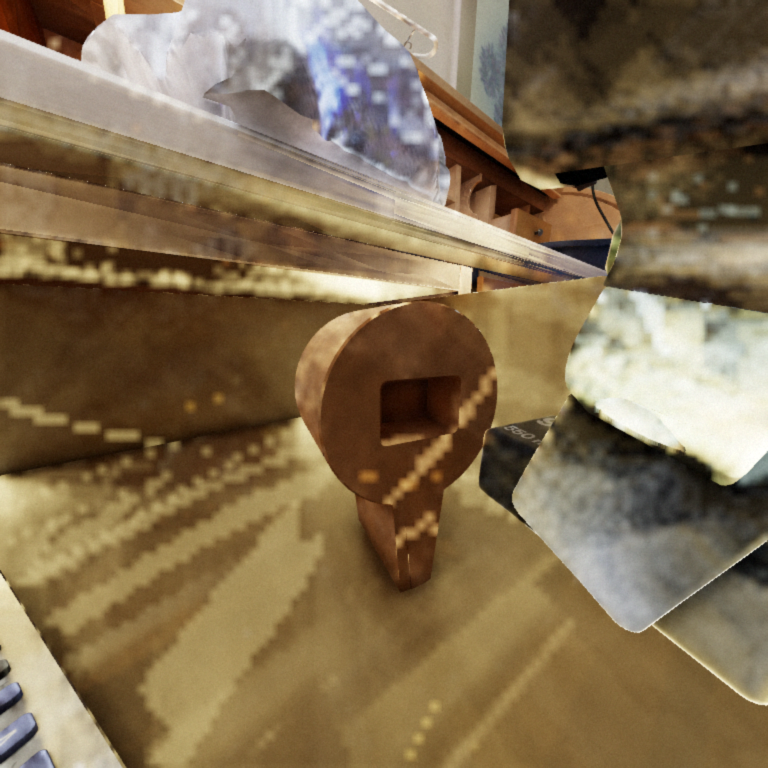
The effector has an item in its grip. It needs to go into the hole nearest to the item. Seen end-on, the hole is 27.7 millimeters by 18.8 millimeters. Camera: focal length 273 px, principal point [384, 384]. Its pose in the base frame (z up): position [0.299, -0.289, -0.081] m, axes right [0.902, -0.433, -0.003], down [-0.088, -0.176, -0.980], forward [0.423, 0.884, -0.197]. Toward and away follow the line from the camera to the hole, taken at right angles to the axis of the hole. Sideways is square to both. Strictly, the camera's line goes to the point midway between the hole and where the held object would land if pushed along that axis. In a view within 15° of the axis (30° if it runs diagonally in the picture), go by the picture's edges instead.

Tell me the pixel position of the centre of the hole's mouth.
[422, 409]
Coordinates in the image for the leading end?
[514, 448]
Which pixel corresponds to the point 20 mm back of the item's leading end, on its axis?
[598, 493]
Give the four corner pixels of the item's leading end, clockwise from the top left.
[481, 427], [552, 412], [542, 466], [474, 488]
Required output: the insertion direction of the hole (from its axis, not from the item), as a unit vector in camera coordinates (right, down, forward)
[-0.43, -0.18, 0.88]
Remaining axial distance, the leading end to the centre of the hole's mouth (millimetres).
19 mm
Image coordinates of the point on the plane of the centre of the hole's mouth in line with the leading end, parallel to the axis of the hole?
[466, 426]
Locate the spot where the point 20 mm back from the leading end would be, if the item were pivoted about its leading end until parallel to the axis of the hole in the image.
[600, 487]
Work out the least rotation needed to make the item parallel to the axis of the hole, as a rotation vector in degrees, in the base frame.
[-4, 0, 1]
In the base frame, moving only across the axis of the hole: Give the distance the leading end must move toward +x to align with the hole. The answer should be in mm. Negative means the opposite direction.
-17
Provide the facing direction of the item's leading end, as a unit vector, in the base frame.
[0.01, 1.00, 0.07]
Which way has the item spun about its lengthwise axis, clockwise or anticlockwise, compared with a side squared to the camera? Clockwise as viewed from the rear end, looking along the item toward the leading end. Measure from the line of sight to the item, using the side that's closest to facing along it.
Anticlockwise
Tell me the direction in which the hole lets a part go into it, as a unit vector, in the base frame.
[0.00, 1.00, 0.00]
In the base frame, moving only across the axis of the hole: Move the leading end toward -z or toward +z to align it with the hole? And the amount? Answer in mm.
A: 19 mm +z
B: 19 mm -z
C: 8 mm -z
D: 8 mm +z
D
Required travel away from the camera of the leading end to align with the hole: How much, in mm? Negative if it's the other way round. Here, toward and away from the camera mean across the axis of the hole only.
-19
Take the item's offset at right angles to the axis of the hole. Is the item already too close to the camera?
No
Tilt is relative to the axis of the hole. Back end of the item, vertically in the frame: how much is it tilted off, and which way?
4°, down
